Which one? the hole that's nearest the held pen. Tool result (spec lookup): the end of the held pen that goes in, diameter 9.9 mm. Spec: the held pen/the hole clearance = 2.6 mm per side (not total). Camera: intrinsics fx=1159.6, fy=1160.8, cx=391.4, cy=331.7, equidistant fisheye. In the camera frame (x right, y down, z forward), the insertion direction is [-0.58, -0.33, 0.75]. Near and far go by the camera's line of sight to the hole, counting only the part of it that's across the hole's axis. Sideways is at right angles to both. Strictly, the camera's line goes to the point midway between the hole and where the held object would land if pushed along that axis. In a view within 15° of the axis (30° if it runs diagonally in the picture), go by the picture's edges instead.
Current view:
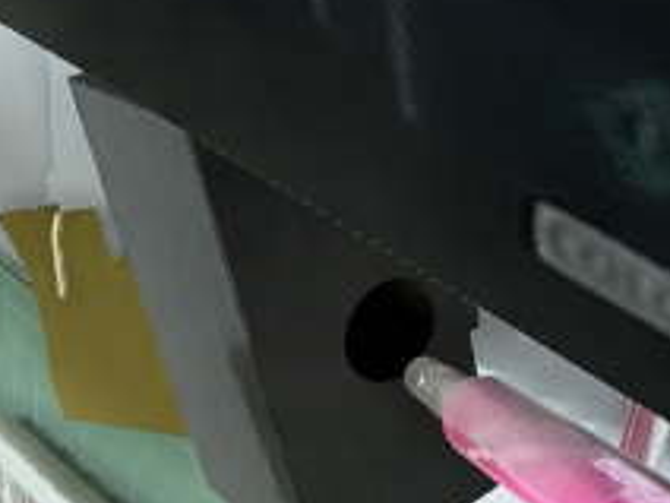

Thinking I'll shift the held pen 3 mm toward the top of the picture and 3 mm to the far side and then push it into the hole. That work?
Not yet. Tilt the held pen's back end 12 deg to the far side, pivoting on its leading end. Then make that move, and guide it straight in.
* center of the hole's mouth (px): (391, 331)
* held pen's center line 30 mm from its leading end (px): (547, 460)
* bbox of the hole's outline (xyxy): [345, 277, 434, 383]
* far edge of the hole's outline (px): (426, 351)
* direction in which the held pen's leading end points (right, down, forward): [-0.42, -0.27, 0.87]
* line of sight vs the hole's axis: 42 deg
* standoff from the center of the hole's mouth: 13 mm
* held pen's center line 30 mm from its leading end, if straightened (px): (586, 471)
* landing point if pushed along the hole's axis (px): (366, 342)
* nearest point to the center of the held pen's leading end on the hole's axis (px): (447, 362)
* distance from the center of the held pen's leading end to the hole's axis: 4 mm
